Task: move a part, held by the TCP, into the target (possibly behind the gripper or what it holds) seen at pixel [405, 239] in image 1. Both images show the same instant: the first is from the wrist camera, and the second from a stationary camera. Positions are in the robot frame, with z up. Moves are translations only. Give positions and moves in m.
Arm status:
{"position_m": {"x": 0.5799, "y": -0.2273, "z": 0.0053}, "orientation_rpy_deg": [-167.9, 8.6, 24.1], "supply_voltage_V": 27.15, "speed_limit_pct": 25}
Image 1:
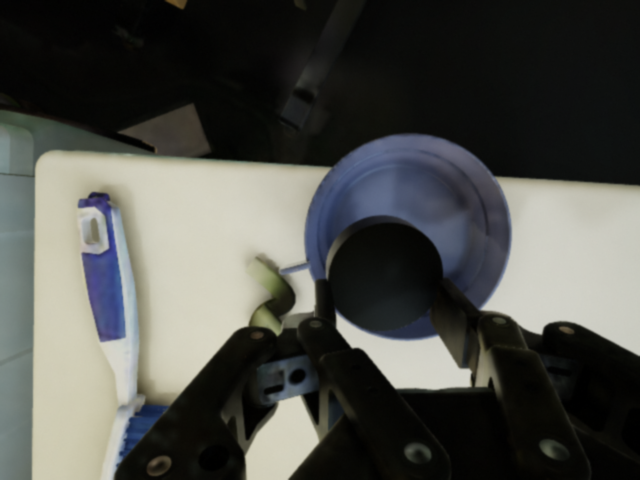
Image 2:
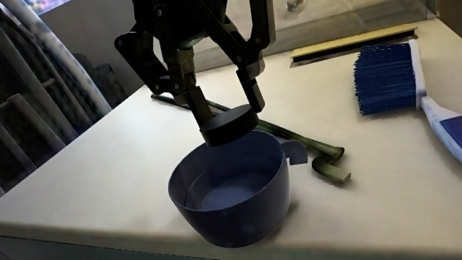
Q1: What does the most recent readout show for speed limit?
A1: 25%

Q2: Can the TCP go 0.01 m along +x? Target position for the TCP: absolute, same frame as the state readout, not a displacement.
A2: {"x": 0.5899, "y": -0.2273, "z": 0.0053}
